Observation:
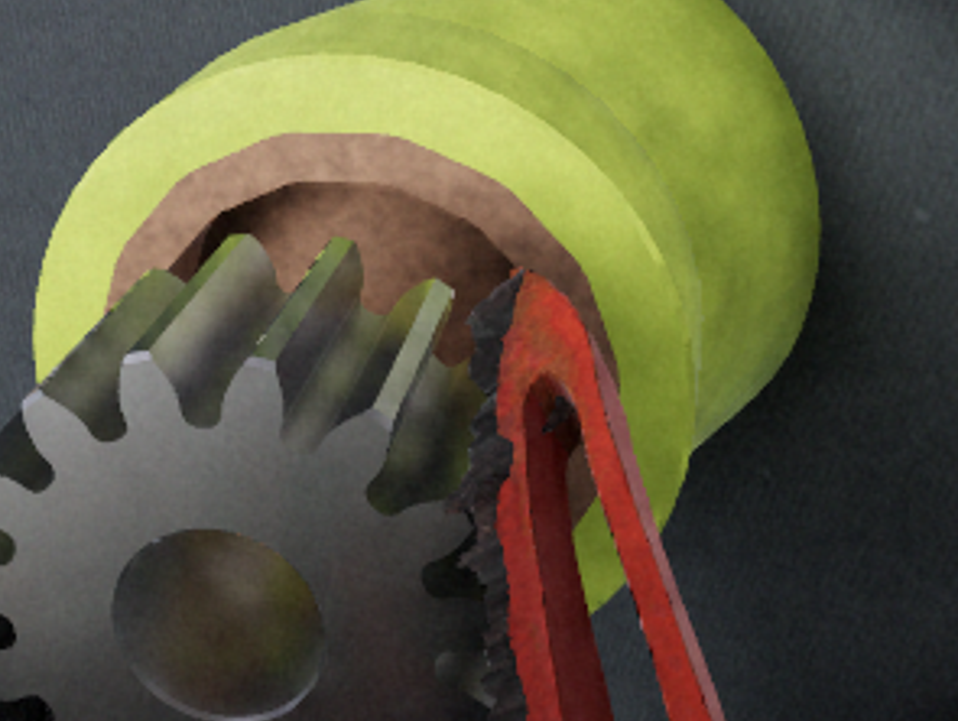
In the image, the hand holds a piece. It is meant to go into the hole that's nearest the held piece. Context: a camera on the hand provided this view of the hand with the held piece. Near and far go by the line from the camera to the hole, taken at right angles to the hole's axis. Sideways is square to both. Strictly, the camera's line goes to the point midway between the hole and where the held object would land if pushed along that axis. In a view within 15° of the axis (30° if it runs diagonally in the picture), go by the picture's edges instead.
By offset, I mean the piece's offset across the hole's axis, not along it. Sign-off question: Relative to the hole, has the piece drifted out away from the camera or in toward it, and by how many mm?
In toward the camera, 5.1 mm
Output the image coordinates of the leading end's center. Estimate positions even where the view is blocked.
(305, 466)
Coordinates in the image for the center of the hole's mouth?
(350, 387)
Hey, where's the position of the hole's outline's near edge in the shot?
(449, 209)
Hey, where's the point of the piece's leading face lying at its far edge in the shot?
(204, 648)
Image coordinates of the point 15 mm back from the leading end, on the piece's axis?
(257, 555)
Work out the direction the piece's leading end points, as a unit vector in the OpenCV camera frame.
[0.20, -0.32, 0.93]
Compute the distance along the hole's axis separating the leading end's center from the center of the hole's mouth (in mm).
26.1
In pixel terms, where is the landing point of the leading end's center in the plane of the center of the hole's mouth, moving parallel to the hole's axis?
(371, 346)
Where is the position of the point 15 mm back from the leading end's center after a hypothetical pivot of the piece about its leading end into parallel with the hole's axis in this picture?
(255, 555)
